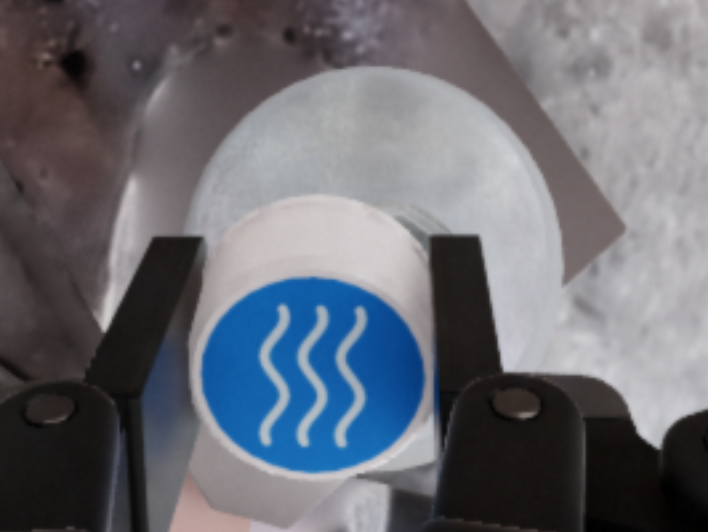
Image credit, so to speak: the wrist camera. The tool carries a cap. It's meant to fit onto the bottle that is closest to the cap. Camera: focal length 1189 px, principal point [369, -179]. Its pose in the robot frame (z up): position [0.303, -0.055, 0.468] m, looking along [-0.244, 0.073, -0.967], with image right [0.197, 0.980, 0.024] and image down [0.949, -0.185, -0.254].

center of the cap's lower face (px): [319, 305]
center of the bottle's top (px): [386, 302]
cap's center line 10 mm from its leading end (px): [313, 355]
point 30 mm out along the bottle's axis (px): [396, 338]
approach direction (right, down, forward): [-0.02, 0.25, 0.97]
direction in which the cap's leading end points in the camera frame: [0.02, -0.21, 0.98]
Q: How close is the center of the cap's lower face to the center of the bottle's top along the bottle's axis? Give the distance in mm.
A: Unclear from nearly end-on: probably 5 to 24 mm. A look from the side would settle it.
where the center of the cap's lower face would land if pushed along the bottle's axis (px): [320, 295]
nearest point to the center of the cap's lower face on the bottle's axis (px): [389, 313]
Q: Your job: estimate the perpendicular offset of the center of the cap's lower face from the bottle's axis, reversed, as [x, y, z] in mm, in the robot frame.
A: [2.8, 8.9, 0.0]
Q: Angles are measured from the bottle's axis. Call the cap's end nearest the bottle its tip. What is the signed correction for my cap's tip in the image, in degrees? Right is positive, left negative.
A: -2°
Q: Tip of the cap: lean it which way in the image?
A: Left
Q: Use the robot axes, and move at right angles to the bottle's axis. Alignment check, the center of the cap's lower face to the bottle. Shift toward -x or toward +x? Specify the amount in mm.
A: 2.8 mm +x
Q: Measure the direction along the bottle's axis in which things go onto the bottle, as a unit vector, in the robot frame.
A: [0.00, 0.00, -1.00]
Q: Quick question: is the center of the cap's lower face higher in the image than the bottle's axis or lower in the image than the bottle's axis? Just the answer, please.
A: higher
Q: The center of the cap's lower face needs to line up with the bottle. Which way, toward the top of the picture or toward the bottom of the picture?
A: down
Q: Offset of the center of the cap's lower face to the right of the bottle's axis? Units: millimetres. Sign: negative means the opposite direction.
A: -9.2
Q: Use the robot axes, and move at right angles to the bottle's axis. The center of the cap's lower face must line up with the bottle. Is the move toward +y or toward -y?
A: +y
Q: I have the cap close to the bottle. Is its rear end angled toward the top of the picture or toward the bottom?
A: Bottom
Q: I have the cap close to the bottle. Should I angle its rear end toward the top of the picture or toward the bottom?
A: Top
